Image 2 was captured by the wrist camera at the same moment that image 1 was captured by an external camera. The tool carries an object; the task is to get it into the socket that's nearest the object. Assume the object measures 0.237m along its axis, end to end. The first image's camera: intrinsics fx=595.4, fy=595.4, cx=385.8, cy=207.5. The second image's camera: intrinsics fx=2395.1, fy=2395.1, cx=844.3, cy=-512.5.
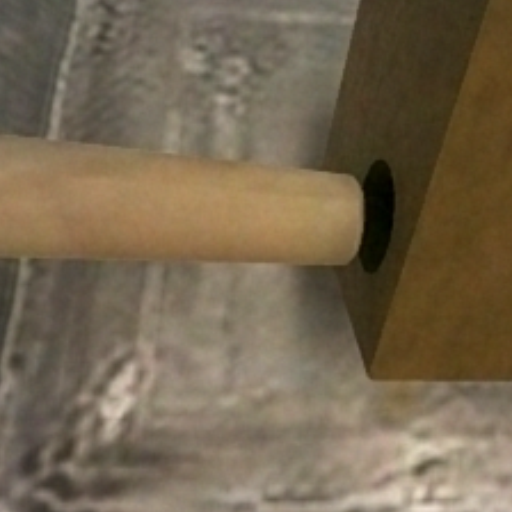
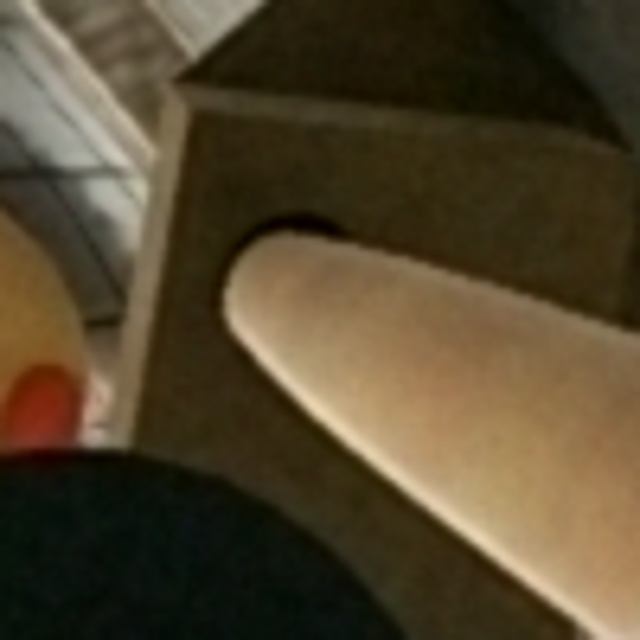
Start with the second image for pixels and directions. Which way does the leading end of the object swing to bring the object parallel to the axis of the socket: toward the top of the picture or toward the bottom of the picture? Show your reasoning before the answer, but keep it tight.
Leading end at (284, 292)
50 mm back along its center line: (382, 346)
If it were straight, that would be at (342, 381)
The difference has a component of 32.5 px toward the top of the picture
At about 13.15 px/mm, that's 32.5 / 13.15 = 2.5 mm
Its rear end leans asin(2.5 / 50) = 3° that way, so its leading end points toward the bottom of the picture
Final answer: Up
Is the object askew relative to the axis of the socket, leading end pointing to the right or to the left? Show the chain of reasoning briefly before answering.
Leading end at (284, 292)
50 mm back along its center line: (382, 346)
If it were straight, that would be at (342, 381)
The difference has a component of 39.4 px to the right
At about 12.68 px/mm, that's 39.4 / 12.68 = 3.1 mm
Its rear end leans asin(3.1 / 50) = 4° that way, so its leading end points to the left
Final answer: Left
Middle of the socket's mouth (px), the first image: (373, 216)
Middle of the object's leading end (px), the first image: (355, 220)
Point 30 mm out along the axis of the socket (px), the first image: (133, 191)
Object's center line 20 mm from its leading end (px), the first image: (195, 208)
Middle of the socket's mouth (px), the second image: (298, 290)
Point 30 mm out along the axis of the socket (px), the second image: (331, 338)
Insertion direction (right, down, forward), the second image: [-0.31, 0.17, 0.93]
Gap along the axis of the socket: 2.9 mm
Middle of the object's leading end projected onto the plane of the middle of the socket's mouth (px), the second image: (282, 288)
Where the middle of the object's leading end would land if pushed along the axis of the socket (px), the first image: (376, 222)
